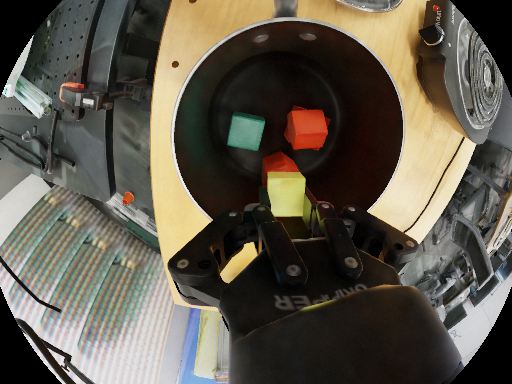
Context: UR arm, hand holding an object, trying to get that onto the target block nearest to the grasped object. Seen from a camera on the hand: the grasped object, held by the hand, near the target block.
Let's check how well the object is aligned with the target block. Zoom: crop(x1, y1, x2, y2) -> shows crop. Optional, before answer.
crop(220, 150, 320, 250)
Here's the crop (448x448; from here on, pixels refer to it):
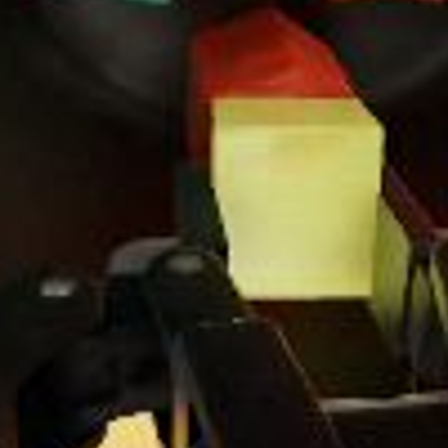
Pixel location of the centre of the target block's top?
(280, 152)
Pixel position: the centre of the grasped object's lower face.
(284, 173)
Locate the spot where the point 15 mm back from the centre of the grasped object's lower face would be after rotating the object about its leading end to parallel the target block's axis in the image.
(296, 213)
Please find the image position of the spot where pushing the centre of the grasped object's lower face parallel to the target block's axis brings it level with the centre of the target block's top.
(275, 143)
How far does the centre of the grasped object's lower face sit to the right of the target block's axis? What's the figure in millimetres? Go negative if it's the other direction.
-1
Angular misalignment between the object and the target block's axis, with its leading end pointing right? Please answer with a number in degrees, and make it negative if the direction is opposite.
0
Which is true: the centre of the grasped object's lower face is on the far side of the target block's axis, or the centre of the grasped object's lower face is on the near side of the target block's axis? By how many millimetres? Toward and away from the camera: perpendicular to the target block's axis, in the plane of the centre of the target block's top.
3 mm to the near side
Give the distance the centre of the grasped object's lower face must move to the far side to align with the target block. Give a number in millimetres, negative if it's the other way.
+3
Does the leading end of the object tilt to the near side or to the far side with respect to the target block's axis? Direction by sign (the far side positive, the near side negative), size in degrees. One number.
+16
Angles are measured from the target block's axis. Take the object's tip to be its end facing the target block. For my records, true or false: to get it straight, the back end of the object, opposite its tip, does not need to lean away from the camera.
False
